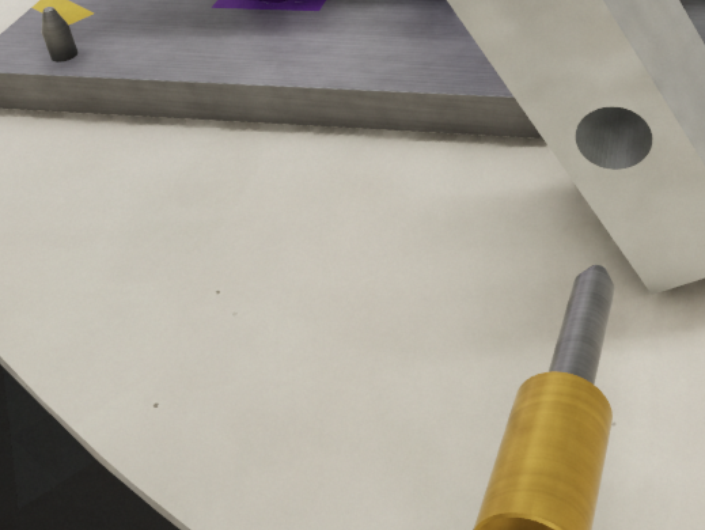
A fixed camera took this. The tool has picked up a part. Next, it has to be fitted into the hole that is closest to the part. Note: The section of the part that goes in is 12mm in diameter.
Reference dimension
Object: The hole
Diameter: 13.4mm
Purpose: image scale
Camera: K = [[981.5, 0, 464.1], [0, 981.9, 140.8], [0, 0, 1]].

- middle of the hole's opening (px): [613, 138]
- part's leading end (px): [597, 272]
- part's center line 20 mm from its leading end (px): [575, 359]
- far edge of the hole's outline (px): [609, 169]
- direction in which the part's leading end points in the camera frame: [0.26, -0.45, 0.85]
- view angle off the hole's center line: 35°
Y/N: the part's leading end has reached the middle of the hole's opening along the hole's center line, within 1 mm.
no
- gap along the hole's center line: 0.0341 m
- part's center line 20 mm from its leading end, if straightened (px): [585, 376]
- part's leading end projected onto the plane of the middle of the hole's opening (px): [614, 138]
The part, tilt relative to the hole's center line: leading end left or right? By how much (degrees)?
4° right
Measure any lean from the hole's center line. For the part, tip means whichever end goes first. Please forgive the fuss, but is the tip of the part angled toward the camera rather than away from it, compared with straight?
No
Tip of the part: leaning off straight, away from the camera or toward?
Away
